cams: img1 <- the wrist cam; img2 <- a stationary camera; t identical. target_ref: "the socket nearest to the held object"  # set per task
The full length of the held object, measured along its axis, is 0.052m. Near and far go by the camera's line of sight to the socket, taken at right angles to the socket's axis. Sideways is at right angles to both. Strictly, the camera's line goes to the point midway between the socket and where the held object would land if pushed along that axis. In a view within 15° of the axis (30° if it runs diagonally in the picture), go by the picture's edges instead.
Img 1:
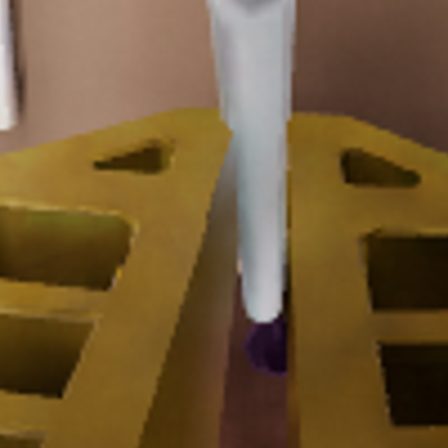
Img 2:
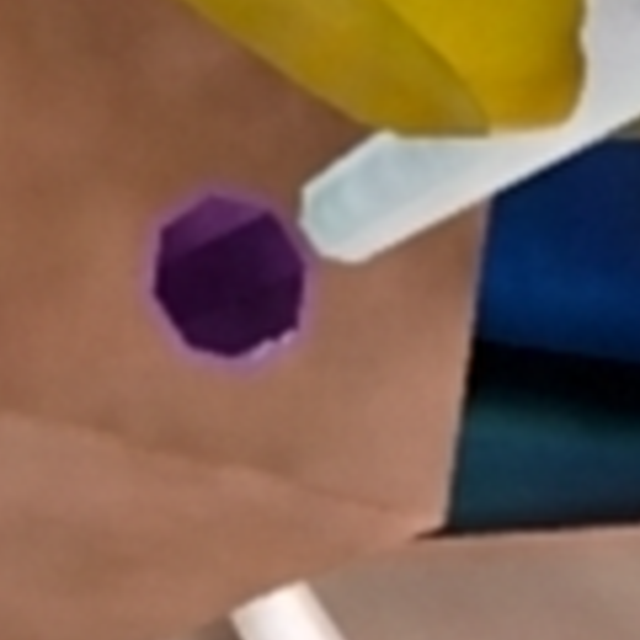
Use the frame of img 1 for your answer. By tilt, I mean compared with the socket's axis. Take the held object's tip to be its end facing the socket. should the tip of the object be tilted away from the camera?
no

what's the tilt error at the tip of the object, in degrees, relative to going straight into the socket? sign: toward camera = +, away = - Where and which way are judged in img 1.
-1.8°

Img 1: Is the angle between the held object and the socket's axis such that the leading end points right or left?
Left

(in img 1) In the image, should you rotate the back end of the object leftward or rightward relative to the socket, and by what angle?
Leftward, 5.3°

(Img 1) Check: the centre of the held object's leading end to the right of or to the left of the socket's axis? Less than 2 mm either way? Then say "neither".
neither
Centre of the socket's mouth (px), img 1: (278, 346)
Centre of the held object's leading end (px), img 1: (263, 310)
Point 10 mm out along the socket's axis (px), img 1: (267, 304)
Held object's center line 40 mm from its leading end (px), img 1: (254, 65)
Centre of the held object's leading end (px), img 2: (338, 219)
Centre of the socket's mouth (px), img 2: (229, 279)
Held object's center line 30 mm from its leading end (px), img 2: (614, 47)
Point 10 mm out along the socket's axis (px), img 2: (337, 225)
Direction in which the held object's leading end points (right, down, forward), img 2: [-0.30, 0.15, 0.94]
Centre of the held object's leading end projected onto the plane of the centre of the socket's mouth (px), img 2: (237, 269)
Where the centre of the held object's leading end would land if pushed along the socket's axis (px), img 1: (274, 348)

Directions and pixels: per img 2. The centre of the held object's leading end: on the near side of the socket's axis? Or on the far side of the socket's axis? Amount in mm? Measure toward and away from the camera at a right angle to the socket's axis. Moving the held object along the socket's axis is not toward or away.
Far side, 0.5 mm
